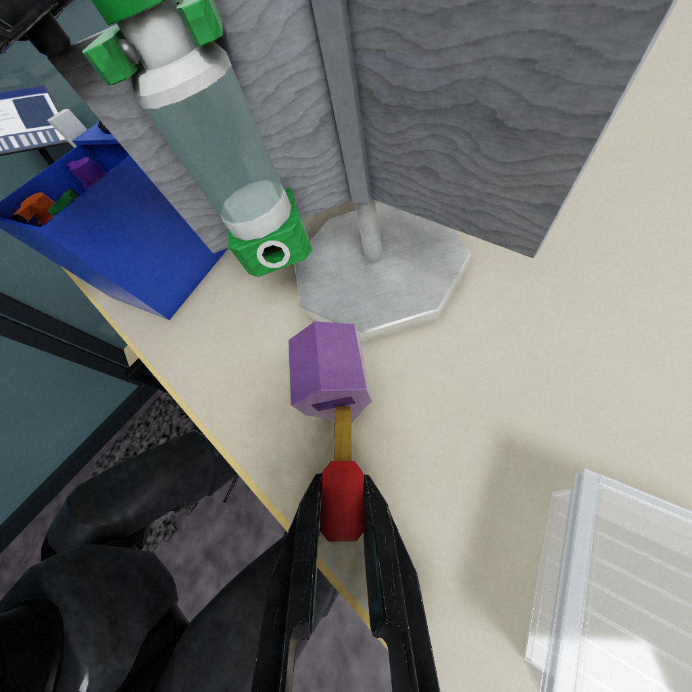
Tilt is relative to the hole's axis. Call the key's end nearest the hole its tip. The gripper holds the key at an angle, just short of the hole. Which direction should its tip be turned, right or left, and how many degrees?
Left, 8 degrees
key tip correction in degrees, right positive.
-8
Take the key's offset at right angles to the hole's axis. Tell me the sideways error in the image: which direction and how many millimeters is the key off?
Right, 5 mm
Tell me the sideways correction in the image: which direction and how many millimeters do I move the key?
Left, 5 mm
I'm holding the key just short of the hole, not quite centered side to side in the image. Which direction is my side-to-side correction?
Leftward.
